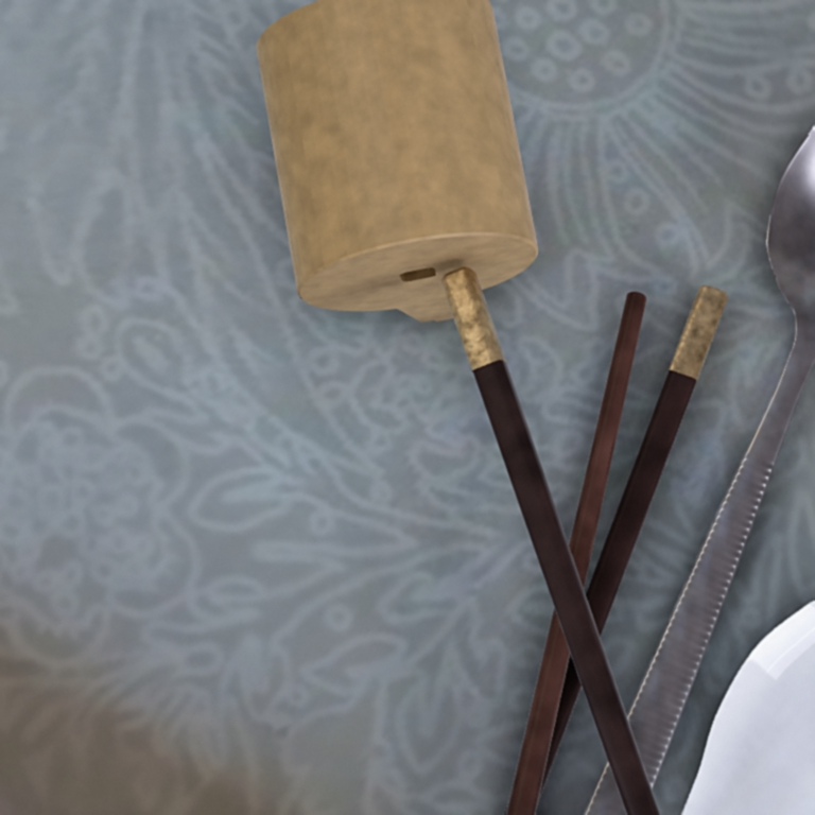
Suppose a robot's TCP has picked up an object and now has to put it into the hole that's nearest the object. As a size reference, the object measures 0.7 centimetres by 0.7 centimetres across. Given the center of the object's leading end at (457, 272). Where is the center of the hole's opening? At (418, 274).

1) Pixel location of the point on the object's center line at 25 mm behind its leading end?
(494, 380)

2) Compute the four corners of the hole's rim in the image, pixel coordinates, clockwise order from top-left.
(398, 273), (433, 266), (438, 275), (403, 282)

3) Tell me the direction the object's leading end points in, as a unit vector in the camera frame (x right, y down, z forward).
[-0.31, -0.92, 0.24]

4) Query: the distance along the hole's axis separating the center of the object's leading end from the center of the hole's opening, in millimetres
2

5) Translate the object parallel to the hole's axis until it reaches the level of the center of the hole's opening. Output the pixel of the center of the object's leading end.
(455, 261)

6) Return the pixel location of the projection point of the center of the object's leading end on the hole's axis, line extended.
(420, 285)

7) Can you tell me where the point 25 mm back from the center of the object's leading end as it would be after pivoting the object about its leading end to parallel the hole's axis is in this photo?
(477, 385)

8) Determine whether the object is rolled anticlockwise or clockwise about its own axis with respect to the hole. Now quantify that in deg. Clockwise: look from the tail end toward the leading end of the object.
8° anticlockwise

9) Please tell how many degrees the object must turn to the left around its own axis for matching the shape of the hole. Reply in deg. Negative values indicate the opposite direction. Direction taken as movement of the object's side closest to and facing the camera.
-8

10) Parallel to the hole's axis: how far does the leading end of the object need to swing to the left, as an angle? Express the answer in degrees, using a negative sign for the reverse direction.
-8

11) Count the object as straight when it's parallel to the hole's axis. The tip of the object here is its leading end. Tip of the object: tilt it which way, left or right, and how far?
8° to the right

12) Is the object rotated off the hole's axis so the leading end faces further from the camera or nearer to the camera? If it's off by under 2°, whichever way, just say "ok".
ok

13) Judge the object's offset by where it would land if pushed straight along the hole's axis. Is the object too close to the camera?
Yes.

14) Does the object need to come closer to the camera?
No.
